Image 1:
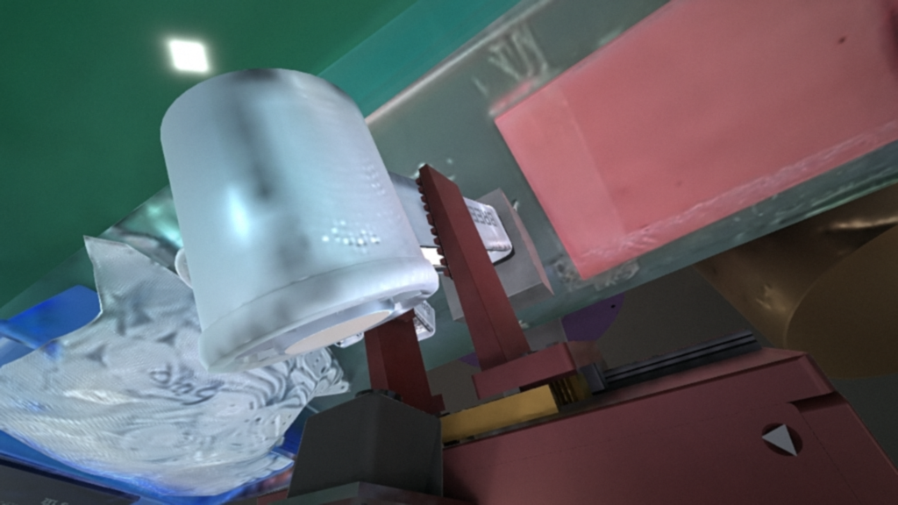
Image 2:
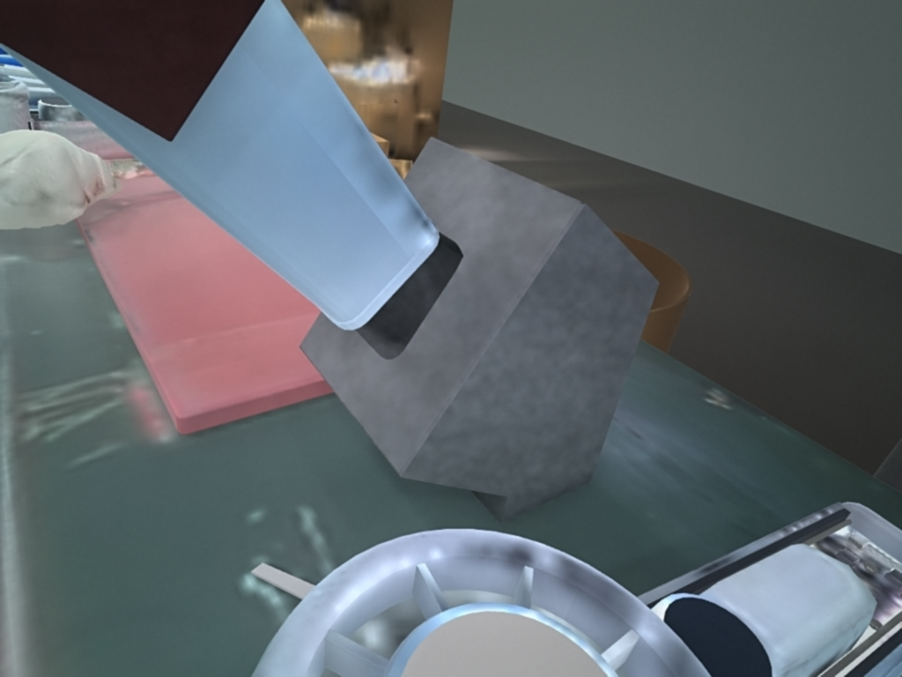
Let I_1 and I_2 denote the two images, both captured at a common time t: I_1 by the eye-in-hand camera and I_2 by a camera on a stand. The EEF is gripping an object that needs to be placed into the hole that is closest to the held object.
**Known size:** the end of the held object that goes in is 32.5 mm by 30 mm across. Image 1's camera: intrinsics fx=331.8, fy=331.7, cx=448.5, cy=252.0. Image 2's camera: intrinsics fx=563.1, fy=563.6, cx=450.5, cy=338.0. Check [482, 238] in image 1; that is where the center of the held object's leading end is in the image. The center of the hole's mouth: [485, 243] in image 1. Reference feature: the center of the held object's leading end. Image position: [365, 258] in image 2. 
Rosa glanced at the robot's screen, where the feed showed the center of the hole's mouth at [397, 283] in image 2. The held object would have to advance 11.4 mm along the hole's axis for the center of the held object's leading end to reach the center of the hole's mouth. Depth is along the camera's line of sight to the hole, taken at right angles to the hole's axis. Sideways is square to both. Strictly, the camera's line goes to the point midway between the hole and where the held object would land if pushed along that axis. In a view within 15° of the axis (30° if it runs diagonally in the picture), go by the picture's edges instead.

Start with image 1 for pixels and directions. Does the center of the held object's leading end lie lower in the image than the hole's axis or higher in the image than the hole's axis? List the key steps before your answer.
Leading end at [482, 238], hole at [485, 243]
Gap along the axis ≈ 11.4 mm
Pushed straight in, it lands at [488, 244]
Its miss has a component of 1.4 px down in the image
Scale that way ≈ 1.48 px/mm
Offset = 1.4 / 1.48 = 0.9 mm
Answer: lower
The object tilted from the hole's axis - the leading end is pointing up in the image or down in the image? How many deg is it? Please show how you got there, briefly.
Leading end at [482, 238]
50 mm back along its center line: [440, 233]
If it were straight, that would be at [445, 202]
The difference has a component of 27.1 px down in the image
At about 1.94 px/mm, that's 27.1 / 1.94 = 14.0 mm
Its tail end leans asin(14.0 / 50) = 16° that way, so its leading end points up in the image
Answer: 16 degrees up
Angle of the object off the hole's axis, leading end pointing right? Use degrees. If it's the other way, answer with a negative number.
4
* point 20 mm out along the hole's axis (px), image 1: [473, 232]
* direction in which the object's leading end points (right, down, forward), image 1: [0.48, 0.01, 0.88]
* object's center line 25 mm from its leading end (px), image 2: [304, 192]
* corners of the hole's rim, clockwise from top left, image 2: [402, 208], [469, 250], [392, 368], [337, 311]
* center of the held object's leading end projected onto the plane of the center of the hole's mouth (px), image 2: [397, 276]
